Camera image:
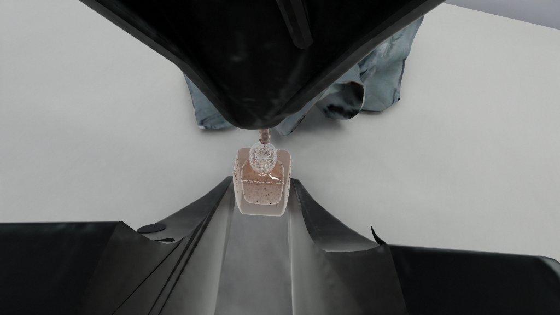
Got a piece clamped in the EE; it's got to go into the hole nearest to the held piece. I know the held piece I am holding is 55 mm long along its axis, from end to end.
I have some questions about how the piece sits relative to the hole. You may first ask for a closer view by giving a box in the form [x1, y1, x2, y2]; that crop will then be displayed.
[230, 100, 330, 200]
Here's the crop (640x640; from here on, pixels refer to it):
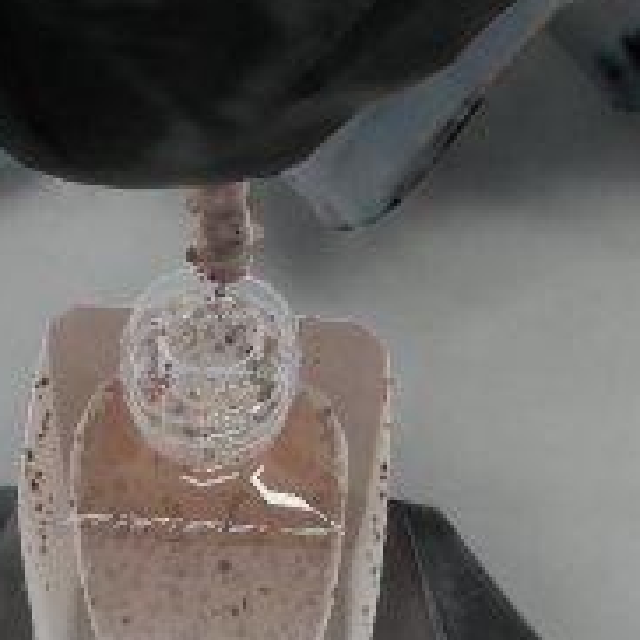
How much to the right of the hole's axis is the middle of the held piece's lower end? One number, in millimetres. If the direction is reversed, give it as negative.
0.6
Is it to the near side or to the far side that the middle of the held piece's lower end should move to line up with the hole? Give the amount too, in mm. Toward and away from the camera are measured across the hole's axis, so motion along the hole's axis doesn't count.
Near side, 0.5 mm
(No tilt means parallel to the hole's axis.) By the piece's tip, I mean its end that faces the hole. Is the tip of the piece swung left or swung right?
It's swung right.
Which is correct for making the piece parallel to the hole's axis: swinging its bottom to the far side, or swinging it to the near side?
Near side
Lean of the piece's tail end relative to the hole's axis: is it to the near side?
Yes
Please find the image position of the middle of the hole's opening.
[210, 326]
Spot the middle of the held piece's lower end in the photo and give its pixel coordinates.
[221, 263]
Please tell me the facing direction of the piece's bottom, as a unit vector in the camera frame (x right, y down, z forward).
[-0.01, 0.42, 0.91]
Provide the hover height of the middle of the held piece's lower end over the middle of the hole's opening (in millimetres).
5.9 mm
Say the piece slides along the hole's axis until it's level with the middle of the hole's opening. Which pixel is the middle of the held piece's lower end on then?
[219, 320]
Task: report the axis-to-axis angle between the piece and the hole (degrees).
11°
